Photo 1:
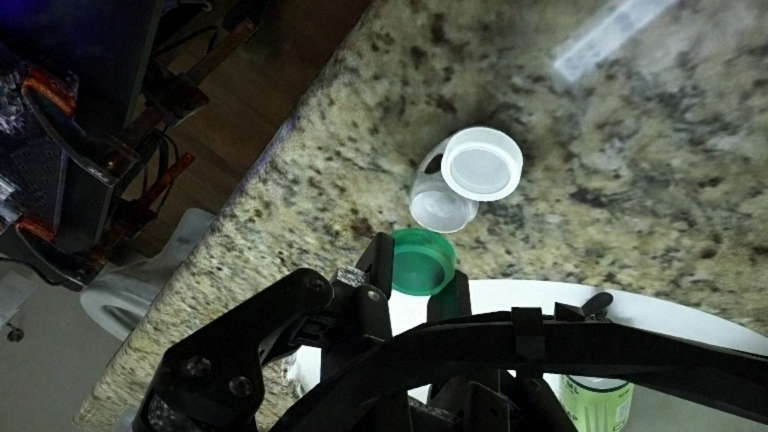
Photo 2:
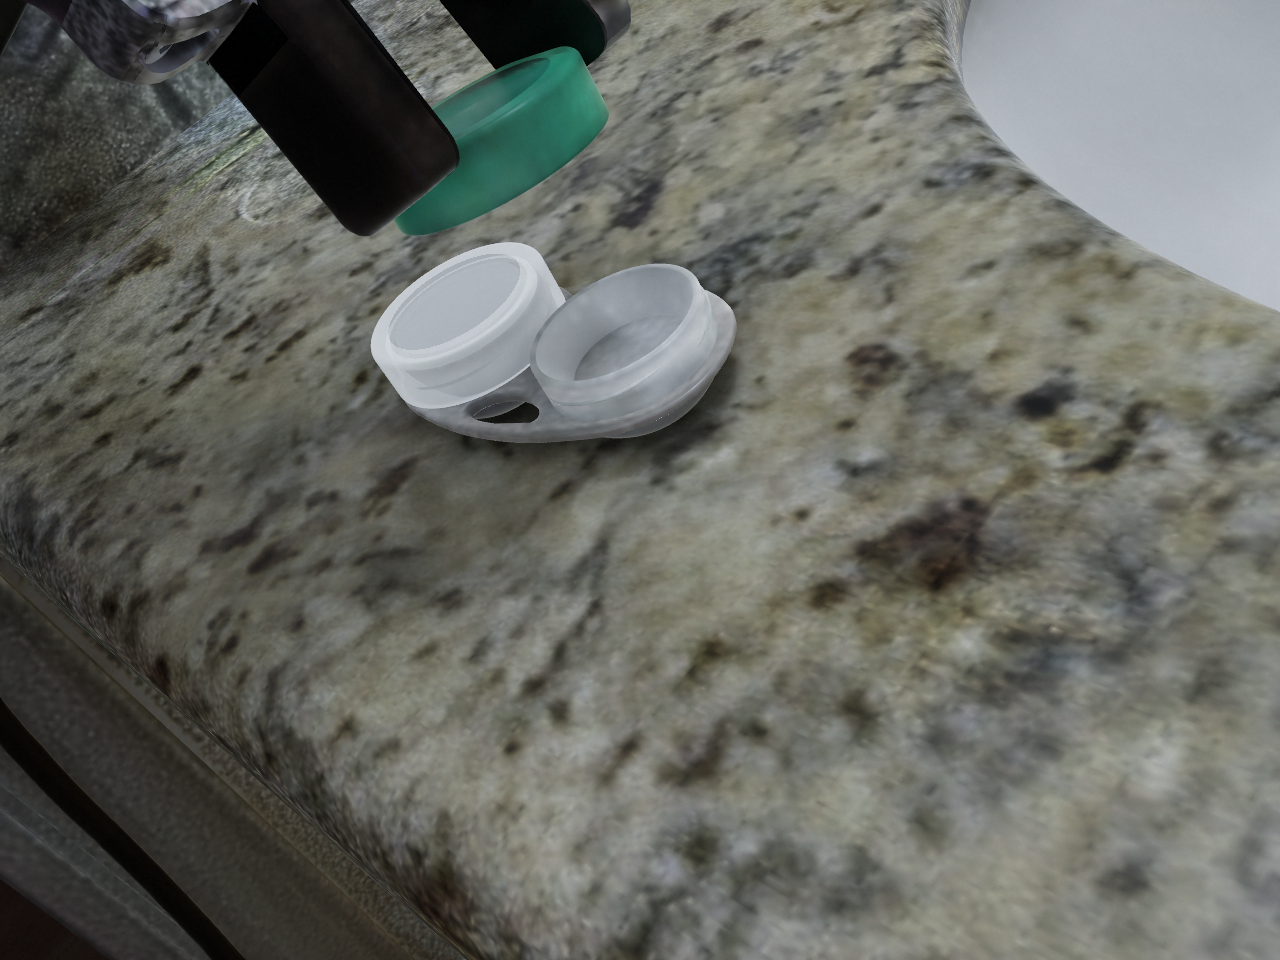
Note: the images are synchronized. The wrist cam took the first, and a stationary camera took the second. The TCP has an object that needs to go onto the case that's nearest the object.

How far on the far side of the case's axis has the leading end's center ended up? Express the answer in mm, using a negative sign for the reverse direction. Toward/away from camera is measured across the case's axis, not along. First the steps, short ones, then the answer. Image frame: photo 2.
Photo 2: leading end at (504, 170), case at (612, 321)
Photo 1: leading end at (417, 255), case at (438, 212)
Let g be the gap along the axis, d the offset away from photo 2's camera, and s the offset to the right in photo 2
s ≈ -2.8 mm
In photo 2 it looks 23.6 mm out along the axis: 0.87 g + 0.49 d = 23.6
In photo 1 it looks -2.4 mm across the axis (right is positive): 0.83 d + 0.56 s = -2.4
Solving: g = 27.7 mm, d = -1.0 mm
Final answer: -1.0
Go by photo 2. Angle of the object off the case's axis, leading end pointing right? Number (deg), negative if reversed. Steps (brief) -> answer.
Leading end at (504, 170)
10 mm back along its center line: (463, 100)
If it were straight, that would be at (465, 102)
The difference has a component of 0.6 px left
At about 8.06 px/mm, that's 0.6 / 8.06 = 0.1 mm
Its rear end leans asin(0.1 / 10) = 1° that way, so its leading end points right
Final answer: +1
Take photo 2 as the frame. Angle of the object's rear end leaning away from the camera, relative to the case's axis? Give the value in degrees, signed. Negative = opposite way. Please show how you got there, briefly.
Leading end at (504, 170)
10 mm back along its center line: (463, 100)
If it were straight, that would be at (465, 102)
The difference has a component of 3.9 px away from the camera
At about 2.65 px/mm, that's 3.9 / 2.65 = 1.5 mm
Its rear end leans asin(1.5 / 10) = 9° that way, so its leading end points toward the camera
Final answer: +9
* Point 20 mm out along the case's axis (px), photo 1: (427, 245)
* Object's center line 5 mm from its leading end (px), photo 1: (416, 264)
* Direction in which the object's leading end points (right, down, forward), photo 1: [0.17, -0.67, 0.72]
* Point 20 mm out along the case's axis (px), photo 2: (548, 205)
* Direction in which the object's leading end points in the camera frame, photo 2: [0.45, 0.76, 0.46]
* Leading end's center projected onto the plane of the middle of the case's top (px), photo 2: (596, 334)
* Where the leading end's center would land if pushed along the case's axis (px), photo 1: (434, 207)
